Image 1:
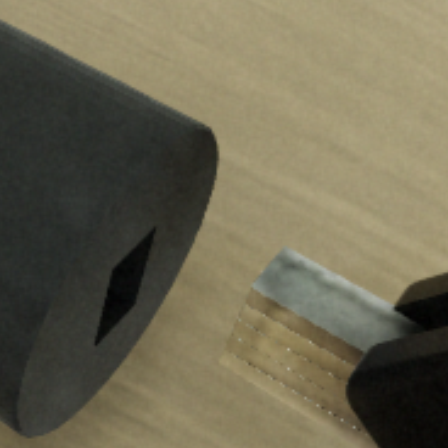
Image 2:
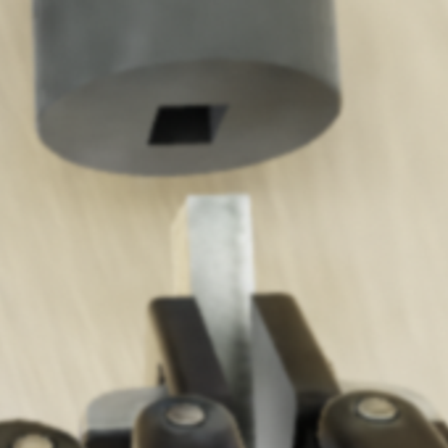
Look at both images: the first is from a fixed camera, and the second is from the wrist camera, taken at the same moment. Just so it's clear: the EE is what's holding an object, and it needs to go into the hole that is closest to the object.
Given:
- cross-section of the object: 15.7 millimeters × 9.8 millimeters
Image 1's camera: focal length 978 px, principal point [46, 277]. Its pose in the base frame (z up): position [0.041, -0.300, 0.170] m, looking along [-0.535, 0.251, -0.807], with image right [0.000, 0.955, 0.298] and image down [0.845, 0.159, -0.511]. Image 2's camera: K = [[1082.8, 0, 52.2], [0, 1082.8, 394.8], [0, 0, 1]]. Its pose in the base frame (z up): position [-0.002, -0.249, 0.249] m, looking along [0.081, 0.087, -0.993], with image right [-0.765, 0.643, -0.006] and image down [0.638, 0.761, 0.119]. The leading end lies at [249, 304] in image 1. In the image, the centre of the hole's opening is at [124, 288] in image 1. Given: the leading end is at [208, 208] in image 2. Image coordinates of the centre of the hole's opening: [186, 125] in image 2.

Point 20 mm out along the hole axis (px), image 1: [243, 359]
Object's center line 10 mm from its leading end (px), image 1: [315, 342]
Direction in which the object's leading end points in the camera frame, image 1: [-0.80, -0.49, 0.34]
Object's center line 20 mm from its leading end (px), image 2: [214, 329]
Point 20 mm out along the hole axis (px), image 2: [191, 238]
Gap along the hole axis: 17 mm
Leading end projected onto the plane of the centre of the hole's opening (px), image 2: [203, 105]
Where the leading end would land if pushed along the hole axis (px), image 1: [140, 241]
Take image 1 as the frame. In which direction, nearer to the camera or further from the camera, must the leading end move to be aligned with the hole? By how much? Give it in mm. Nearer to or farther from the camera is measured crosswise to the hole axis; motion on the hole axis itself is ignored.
Further, 5 mm
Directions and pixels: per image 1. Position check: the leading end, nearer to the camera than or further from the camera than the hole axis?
Nearer
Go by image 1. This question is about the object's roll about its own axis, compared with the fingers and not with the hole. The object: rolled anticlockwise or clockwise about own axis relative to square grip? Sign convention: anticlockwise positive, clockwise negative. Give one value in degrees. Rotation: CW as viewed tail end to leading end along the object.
-2
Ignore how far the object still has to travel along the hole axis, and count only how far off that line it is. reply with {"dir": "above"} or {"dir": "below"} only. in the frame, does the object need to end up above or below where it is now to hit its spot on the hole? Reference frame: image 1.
{"dir": "below"}
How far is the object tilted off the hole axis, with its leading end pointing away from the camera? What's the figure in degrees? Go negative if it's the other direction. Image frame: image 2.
0
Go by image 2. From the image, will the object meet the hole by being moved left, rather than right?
Yes
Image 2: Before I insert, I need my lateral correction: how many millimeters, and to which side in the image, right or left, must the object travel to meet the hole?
3 mm, left
